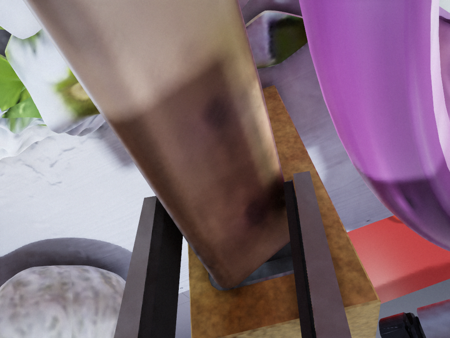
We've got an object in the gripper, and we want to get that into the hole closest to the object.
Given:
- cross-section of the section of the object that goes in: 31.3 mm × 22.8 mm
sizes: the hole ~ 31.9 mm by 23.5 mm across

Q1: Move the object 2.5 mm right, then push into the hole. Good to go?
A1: Not yet. Roll the object 27 degrees clockwise, as seen from its back end. Then make that move, and push it straight in.

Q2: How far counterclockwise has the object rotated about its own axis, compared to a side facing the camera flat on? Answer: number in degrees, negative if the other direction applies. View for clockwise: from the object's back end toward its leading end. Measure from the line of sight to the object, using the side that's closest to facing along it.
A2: 15
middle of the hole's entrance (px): (255, 246)
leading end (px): (244, 241)
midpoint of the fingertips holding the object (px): (228, 199)
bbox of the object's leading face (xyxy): [197, 201, 295, 290]
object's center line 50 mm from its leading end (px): (190, 124)
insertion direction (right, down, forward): [0.28, 0.68, 0.68]
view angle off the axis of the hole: 32 degrees
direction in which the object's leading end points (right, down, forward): [0.29, 0.69, 0.67]

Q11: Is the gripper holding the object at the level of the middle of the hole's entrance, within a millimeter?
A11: no
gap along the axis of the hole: 5.1 mm
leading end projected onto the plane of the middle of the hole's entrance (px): (248, 249)
